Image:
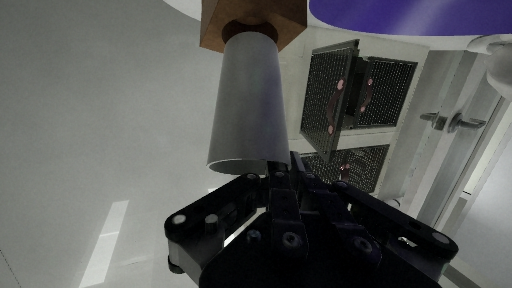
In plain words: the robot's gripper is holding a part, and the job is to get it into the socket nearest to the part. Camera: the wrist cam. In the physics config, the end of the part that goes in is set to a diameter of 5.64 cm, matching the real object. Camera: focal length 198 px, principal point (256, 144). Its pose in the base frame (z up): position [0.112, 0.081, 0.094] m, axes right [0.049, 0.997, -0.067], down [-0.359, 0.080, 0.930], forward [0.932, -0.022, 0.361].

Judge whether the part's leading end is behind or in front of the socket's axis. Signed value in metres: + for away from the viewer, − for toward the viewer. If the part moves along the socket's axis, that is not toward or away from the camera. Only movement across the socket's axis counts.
-0.007
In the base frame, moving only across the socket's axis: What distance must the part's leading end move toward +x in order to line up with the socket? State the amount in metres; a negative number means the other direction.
0.006
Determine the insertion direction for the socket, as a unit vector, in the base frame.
[0.46, -0.06, -0.88]
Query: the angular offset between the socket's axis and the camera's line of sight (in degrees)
55 degrees
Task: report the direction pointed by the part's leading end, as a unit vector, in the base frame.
[0.64, -0.08, -0.77]
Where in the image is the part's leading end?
(251, 54)
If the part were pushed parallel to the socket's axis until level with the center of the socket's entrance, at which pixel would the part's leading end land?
(251, 33)
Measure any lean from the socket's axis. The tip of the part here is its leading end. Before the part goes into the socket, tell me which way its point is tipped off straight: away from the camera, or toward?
Away
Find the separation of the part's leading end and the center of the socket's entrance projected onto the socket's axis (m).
0.022 m
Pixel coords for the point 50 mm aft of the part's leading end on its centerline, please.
(250, 99)
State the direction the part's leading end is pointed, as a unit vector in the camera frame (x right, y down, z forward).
[0.01, -0.95, 0.32]
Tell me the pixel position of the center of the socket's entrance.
(250, 38)
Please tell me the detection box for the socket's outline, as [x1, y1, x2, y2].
[221, 17, 278, 54]
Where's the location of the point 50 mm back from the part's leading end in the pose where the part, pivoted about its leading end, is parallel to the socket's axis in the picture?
(249, 104)
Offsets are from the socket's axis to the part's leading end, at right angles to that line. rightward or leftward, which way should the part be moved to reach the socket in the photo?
leftward
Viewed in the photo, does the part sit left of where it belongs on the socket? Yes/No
No
